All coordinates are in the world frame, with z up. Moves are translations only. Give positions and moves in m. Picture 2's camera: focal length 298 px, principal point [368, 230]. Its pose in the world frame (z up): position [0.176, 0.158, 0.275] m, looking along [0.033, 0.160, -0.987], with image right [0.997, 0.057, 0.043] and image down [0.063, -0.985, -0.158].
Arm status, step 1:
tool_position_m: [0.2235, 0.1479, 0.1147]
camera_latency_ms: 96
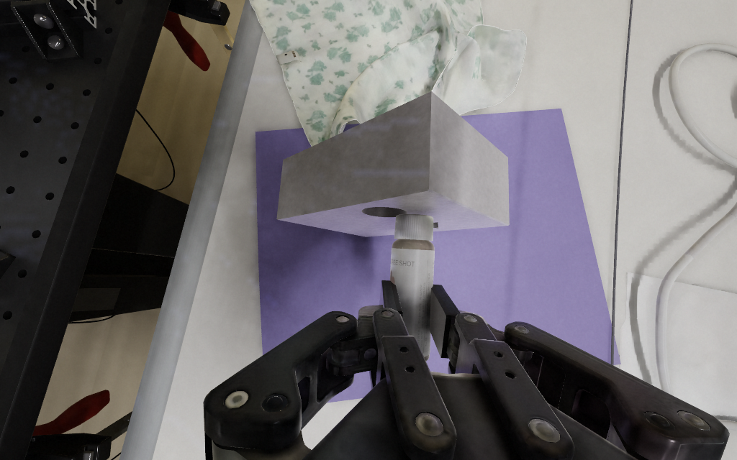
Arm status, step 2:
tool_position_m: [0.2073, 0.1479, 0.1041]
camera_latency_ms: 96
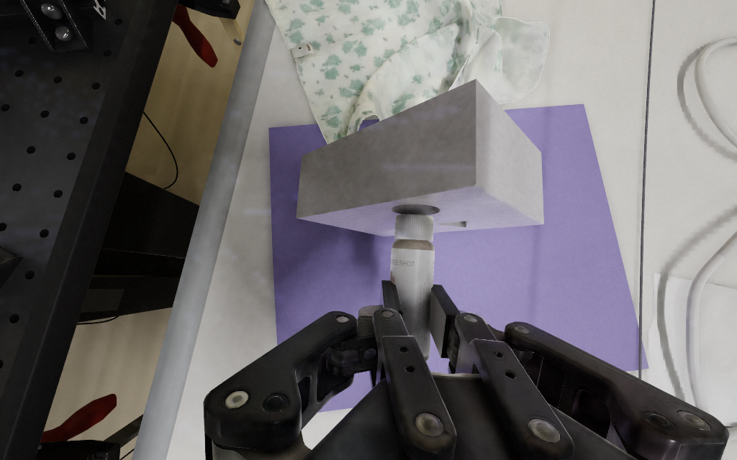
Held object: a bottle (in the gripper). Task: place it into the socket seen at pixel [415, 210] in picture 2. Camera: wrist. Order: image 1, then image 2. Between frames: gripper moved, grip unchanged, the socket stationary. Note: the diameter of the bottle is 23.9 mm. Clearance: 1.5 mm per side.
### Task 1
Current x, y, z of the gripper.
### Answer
[0.2073, 0.1479, 0.1041]
